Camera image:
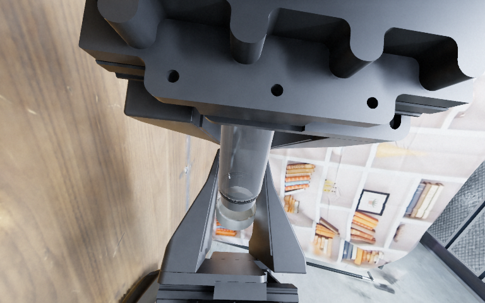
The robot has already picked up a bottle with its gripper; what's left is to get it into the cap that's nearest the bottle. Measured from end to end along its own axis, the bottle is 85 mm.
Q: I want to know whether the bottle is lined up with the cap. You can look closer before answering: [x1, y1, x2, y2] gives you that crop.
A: [160, 100, 300, 240]
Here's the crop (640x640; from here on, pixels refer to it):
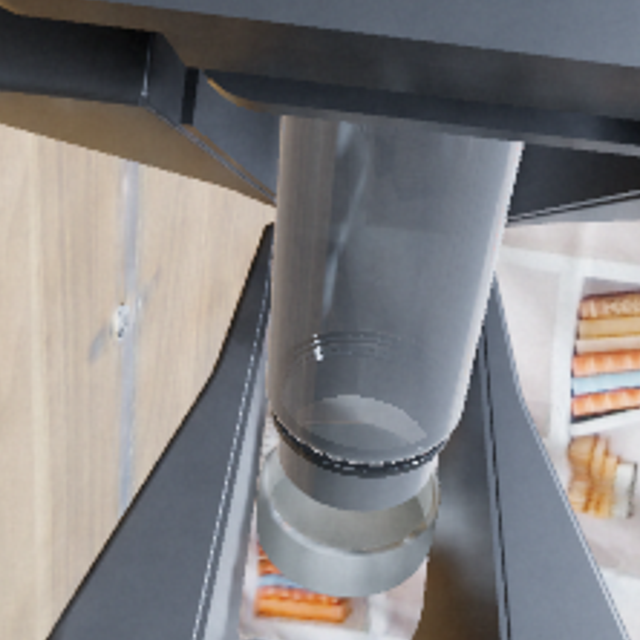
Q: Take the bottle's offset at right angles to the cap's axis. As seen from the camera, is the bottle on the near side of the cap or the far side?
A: far
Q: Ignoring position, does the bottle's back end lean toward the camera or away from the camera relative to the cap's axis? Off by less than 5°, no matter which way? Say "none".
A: none
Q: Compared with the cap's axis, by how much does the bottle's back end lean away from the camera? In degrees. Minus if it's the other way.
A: -3
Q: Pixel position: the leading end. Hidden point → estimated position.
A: (356, 448)
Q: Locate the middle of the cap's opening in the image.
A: (350, 479)
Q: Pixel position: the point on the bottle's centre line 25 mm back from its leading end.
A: (371, 343)
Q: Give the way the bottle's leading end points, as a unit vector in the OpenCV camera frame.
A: [-0.12, 0.88, 0.46]
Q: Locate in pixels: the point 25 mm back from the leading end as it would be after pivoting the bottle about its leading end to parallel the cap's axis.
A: (371, 339)
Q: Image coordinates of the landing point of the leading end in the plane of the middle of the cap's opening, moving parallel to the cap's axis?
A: (352, 472)
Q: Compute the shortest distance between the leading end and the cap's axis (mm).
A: 1.9
